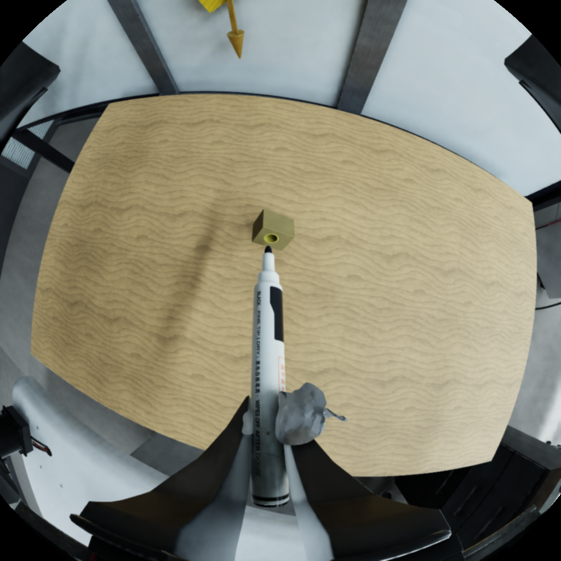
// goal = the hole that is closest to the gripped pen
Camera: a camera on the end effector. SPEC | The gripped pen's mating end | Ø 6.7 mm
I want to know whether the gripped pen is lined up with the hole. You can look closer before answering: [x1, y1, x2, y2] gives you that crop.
[220, 210, 320, 310]
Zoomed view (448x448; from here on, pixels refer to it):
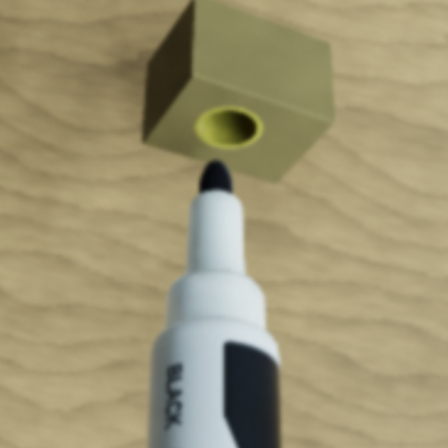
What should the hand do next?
Tilt the gripped pen's back end 3° away from the camera, pivoting on its leading end. Shift the gripped pen 1.6 mm right. Then guide it straight in.
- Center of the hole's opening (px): (228, 128)
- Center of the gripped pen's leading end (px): (216, 162)
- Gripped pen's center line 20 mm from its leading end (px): (214, 292)
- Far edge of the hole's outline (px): (228, 145)
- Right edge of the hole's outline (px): (257, 128)
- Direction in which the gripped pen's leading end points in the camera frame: [-0.02, -0.85, 0.53]
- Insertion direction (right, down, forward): [-0.01, -0.88, 0.48]
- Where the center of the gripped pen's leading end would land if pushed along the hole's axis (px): (216, 126)
